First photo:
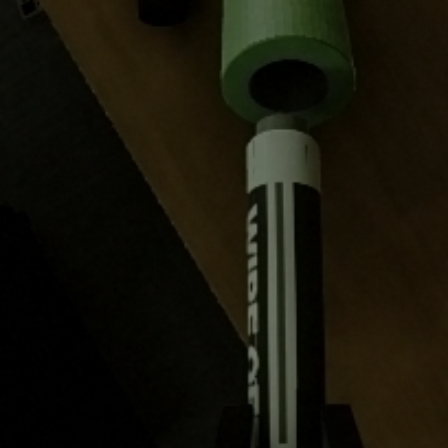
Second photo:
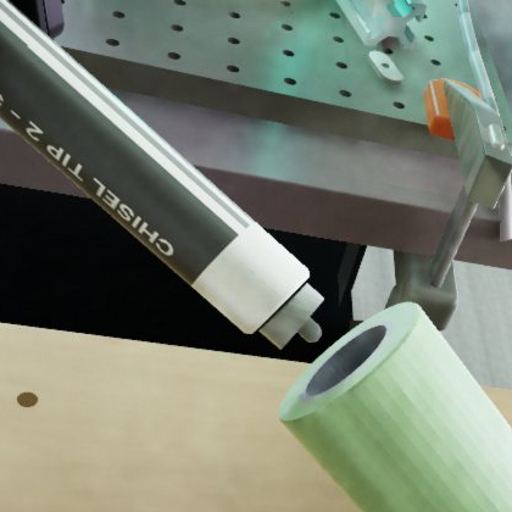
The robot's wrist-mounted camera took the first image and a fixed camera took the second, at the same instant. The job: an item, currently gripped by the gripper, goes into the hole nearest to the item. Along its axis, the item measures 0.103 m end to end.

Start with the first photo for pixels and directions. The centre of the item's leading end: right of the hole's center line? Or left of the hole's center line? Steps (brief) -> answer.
Leading end at (282, 112), hole at (288, 86)
Gap along the axis ≈ 5.6 mm
Pushed straight in, it lands at (281, 96)
Its miss has a component of 8.0 px left
Scale that way ≈ 3.9 px/mm
Offset = 8.0 / 3.9 = 2.1 mm
Answer: left
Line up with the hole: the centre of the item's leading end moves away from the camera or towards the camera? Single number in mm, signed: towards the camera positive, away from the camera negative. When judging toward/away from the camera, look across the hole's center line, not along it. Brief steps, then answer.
The first photo: leading end at (282, 112), hole at (288, 86)
The second photo: leading end at (319, 339), hole at (345, 360)
Let g be the gap along the axis, d the offset away from the first photo's camera, and s the offset to the right in the first photo
s ≈ -2.0 mm
In the first photo it looks 6.5 mm out along the axis: 0.7 g + 0.71 d + 0.01 s = 6.5
In the second photo it looks 6.4 mm out along the axis: 0.97 g + 0.16 d - 0.19 s = 6.4
Solving: g = 5.6 mm, d = 3.7 mm
Answer: 3.7
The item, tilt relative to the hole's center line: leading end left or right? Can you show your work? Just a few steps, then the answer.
Leading end at (282, 112)
50 mm back along its center line: (285, 302)
If it were straight, that would be at (290, 284)
The difference has a component of 6.5 px left
At about 4.52 px/mm, that's 6.5 / 4.52 = 1.4 mm
Its tail end leans asin(1.4 / 50) = 2° that way, so its leading end points right
Answer: right
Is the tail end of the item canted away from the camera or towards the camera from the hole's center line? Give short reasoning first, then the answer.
Leading end at (282, 112)
50 mm back along its center line: (285, 302)
If it were straight, that would be at (290, 284)
The difference has a component of 22.1 px away from the camera
At about 2.03 px/mm, that's 22.1 / 2.03 = 10.9 mm
Its tail end leans asin(10.9 / 50) = 13° that way, so its leading end points towards the camera
Answer: away
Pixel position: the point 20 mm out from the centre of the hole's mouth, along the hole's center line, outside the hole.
(292, 145)
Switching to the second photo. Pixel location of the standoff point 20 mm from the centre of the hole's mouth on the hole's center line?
(278, 278)
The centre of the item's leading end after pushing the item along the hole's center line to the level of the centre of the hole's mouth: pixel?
(336, 360)
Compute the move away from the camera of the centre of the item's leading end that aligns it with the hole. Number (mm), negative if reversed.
-3.9
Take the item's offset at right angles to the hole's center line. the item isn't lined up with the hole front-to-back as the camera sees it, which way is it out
back, away from the camera
